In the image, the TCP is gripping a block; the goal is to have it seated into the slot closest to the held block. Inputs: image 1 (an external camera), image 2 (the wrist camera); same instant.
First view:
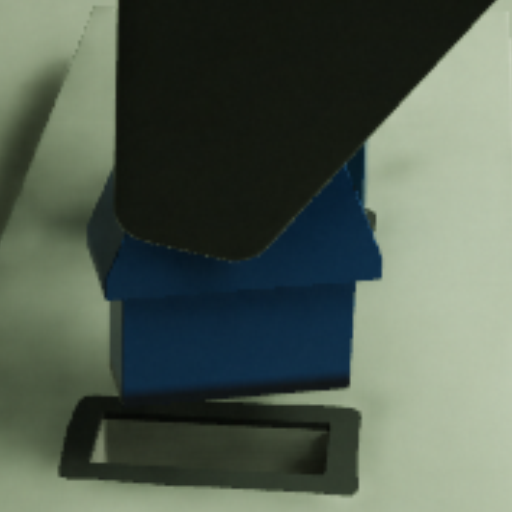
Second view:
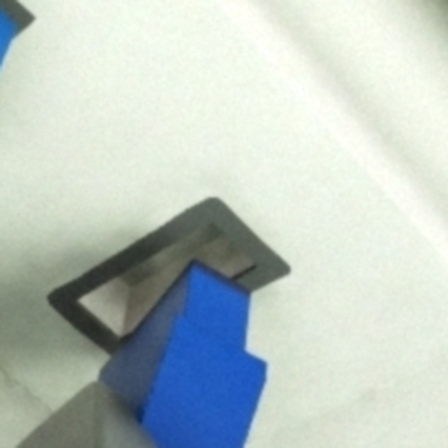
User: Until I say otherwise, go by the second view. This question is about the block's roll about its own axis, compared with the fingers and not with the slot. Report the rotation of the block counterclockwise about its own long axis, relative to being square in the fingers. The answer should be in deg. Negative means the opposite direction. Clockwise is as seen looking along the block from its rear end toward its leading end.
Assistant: +13
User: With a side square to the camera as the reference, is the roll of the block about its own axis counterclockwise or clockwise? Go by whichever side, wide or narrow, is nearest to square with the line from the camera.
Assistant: Clockwise
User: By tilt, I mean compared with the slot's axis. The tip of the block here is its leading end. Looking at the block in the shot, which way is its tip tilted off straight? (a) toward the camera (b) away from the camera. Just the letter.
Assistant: b
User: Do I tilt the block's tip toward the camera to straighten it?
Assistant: Yes.
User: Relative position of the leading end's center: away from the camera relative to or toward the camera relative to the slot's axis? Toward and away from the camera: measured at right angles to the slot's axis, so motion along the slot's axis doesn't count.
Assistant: Toward
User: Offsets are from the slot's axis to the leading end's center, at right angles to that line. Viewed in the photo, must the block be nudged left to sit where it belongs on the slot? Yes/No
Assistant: Yes
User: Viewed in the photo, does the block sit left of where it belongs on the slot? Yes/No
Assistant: No
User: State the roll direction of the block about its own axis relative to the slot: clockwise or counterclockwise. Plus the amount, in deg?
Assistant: Counterclockwise, 18°
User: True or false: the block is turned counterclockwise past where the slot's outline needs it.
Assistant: True
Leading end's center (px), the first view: (228, 377)
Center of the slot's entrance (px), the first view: (210, 442)
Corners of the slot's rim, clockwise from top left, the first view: (101, 410), (331, 422), (326, 476), (86, 462)
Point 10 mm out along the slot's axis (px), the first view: (207, 339)
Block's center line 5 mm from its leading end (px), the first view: (229, 322)
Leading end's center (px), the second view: (172, 332)
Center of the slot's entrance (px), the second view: (163, 285)
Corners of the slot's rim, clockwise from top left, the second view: (71, 302), (212, 220), (259, 267), (119, 343)
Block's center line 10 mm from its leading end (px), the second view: (159, 405)
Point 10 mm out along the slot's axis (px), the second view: (150, 356)
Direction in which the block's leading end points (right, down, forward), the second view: [0.13, -0.60, 0.79]
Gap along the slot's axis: 7.0 mm
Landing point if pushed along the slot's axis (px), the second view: (180, 283)
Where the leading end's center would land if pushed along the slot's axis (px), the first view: (229, 449)
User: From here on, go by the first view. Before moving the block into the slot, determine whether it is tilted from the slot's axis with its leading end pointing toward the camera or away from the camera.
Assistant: Toward
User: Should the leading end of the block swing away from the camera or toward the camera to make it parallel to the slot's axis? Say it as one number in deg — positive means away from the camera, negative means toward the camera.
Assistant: +3
